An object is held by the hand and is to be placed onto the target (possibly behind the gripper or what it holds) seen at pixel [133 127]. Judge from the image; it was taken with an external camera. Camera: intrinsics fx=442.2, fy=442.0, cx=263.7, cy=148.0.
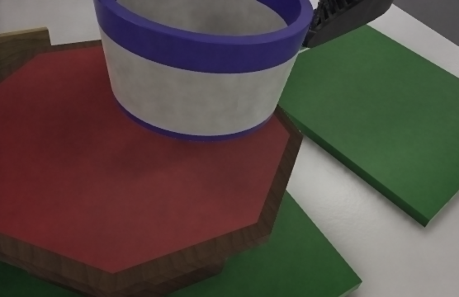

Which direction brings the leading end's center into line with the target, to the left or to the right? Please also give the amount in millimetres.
23.9 mm left
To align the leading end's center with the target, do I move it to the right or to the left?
Left
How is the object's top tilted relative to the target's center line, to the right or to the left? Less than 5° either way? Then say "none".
none
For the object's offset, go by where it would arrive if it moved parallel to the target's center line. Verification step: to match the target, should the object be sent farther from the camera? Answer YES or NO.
YES
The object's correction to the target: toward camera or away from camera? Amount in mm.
Away from camera, 9.6 mm.
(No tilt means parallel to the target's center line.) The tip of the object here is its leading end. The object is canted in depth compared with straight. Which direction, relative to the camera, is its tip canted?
Toward the camera
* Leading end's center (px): [196, 90]
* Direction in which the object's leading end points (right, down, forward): [-0.18, 0.75, 0.64]
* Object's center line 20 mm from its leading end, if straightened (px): [200, 43]
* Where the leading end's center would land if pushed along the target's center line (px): [192, 144]
